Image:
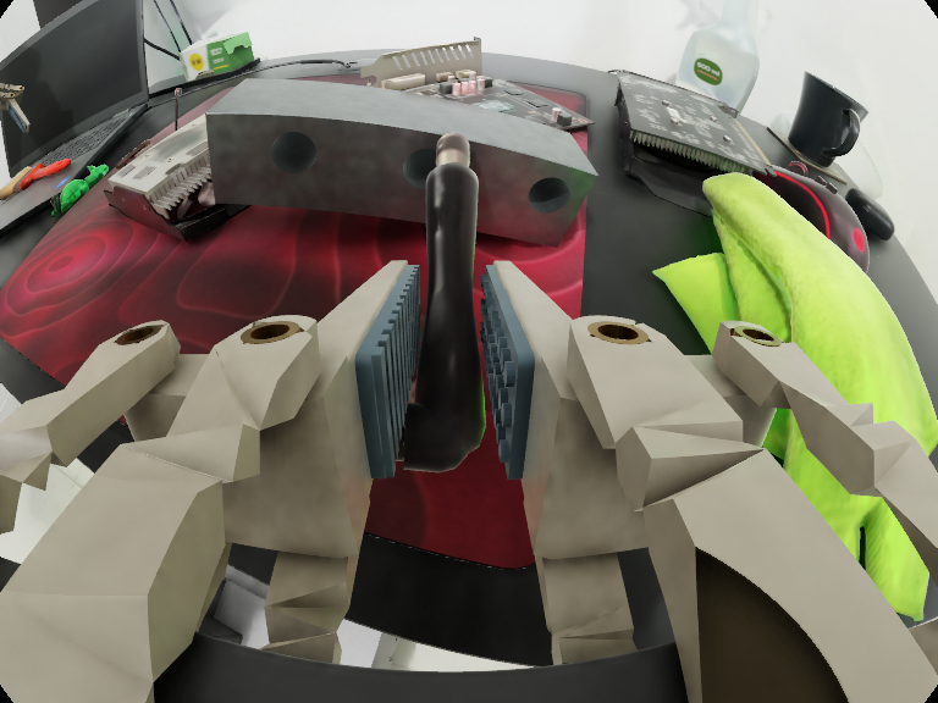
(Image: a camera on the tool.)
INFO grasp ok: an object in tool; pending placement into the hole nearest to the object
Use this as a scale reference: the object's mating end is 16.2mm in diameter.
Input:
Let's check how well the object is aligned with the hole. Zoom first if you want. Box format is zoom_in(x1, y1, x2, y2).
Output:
zoom_in(310, 60, 540, 290)
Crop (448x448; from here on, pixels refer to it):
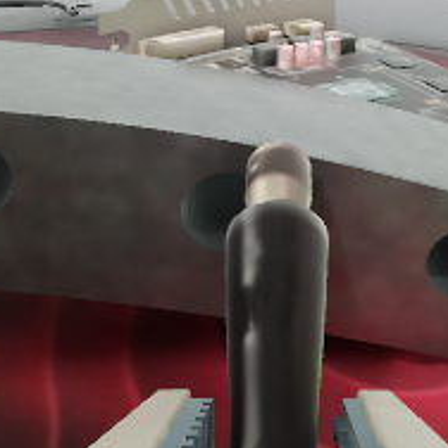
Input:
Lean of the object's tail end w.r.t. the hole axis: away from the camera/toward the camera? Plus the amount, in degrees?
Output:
8° away
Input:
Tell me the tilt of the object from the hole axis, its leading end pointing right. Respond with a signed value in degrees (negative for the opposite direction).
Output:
5
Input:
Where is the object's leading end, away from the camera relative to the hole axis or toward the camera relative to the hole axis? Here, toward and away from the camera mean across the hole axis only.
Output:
Toward
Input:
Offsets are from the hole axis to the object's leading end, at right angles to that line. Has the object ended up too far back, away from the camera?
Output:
No
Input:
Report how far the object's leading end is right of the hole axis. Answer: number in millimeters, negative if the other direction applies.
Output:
10.1
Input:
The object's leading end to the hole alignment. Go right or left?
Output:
Left
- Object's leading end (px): (279, 161)
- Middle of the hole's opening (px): (227, 212)
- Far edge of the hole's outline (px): (230, 250)
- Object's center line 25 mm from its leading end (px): (275, 246)
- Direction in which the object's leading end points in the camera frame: [0.00, -0.89, 0.45]
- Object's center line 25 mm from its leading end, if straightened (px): (287, 227)
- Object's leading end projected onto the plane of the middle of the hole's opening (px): (278, 155)
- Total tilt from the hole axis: 9°
